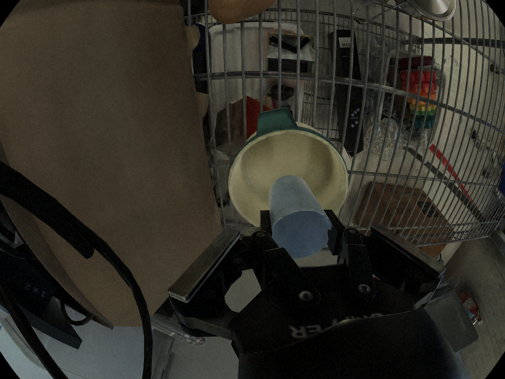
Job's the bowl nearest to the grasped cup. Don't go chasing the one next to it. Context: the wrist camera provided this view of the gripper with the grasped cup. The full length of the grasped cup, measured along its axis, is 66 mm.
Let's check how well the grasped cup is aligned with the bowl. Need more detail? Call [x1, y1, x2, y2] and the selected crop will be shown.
[170, 90, 380, 300]
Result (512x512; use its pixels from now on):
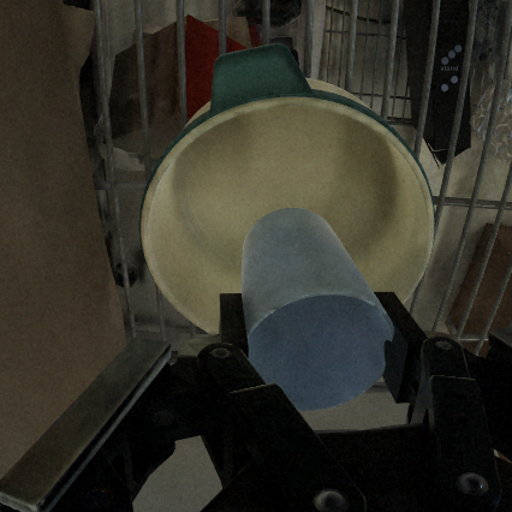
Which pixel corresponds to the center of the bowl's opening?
(290, 247)
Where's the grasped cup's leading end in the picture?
(289, 248)
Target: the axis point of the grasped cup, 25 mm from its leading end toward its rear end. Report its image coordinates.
(298, 282)
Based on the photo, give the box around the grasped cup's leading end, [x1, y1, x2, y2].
[242, 206, 334, 287]
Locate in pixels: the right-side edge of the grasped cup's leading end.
(334, 242)
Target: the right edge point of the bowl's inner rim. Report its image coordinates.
(430, 234)
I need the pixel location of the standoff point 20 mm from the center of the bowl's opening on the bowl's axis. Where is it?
(292, 275)
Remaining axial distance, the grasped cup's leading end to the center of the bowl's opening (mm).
2.1 mm
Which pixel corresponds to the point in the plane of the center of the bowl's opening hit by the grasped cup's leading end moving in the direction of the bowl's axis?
(288, 245)
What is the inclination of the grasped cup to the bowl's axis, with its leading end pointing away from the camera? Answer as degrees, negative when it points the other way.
2
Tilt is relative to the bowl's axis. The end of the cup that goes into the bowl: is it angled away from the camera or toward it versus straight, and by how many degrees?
Away from the camera, 2°
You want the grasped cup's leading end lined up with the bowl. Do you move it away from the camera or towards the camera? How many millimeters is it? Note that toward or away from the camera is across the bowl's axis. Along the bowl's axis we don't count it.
0.7 mm away
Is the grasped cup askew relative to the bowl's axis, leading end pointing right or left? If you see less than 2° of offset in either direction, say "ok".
Left
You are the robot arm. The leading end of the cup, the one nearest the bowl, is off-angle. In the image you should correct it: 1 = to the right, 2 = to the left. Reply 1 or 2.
1
